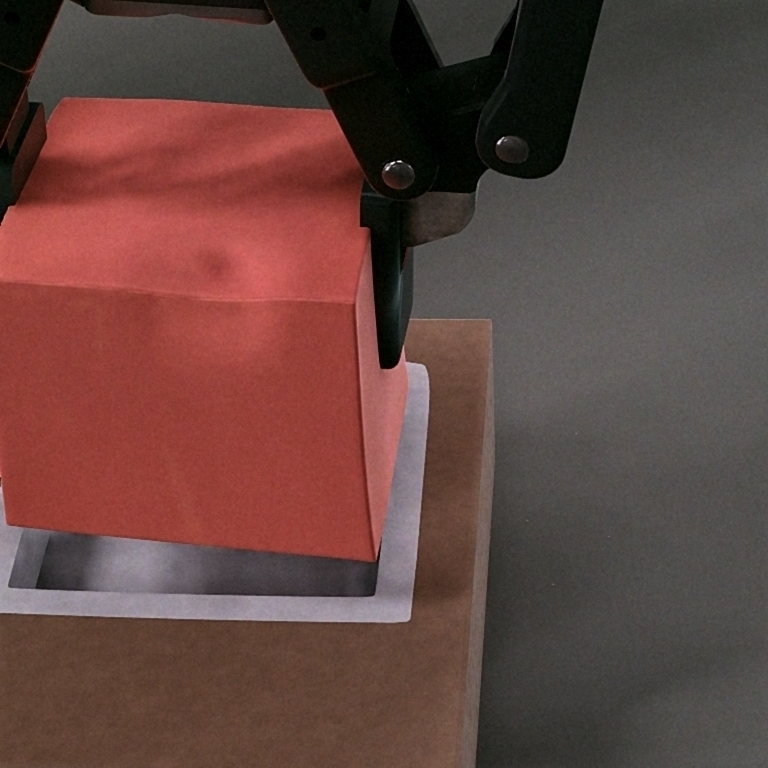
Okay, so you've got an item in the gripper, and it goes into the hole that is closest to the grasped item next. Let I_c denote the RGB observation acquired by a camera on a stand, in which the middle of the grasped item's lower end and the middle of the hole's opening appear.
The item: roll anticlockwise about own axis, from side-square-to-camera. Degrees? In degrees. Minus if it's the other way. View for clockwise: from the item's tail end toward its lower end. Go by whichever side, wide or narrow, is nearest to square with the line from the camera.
-11

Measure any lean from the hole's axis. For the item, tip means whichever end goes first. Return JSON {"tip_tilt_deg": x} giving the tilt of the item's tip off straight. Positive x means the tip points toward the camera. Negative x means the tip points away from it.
{"tip_tilt_deg": 3}

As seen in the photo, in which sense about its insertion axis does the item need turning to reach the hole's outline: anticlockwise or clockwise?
anticlockwise

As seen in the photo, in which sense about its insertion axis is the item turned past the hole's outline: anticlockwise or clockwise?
clockwise

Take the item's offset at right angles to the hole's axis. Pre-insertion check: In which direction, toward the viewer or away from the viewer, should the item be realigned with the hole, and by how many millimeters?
Away from the viewer, 4 mm
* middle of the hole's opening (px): [212, 479]
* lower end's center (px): [220, 444]
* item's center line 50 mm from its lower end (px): [212, 211]
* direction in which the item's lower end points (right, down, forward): [-0.01, 0.81, 0.58]
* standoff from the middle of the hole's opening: 12 mm
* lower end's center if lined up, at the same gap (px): [206, 431]
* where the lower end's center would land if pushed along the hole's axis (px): [225, 492]
